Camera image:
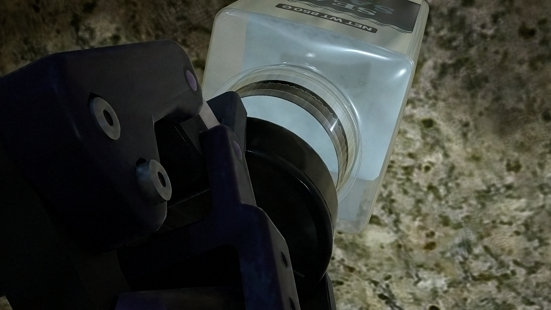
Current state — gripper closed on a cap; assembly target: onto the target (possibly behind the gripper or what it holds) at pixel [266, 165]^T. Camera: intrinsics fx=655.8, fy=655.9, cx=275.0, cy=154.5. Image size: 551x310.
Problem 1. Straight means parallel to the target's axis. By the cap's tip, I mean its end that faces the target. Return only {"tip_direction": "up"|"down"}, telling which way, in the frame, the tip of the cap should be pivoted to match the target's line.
{"tip_direction": "down"}

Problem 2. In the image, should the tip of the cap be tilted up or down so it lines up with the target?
down

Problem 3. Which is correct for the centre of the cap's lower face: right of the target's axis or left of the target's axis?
left

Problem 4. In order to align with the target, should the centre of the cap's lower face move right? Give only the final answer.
yes

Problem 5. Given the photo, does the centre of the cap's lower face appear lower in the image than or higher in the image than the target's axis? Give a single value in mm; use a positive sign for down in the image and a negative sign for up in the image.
4

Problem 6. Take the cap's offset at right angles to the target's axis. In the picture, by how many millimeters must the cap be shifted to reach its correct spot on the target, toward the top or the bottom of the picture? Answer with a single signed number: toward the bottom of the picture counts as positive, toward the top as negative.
-4 mm

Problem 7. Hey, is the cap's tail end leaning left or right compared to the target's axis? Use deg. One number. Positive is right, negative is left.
5.3

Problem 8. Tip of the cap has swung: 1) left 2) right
1
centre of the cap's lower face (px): (244, 200)
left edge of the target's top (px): (192, 158)
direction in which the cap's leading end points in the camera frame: [0.16, -0.45, 0.88]
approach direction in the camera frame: [0.25, -0.37, 0.90]
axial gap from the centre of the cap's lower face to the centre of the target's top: 17 mm
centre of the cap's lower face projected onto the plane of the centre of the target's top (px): (260, 176)
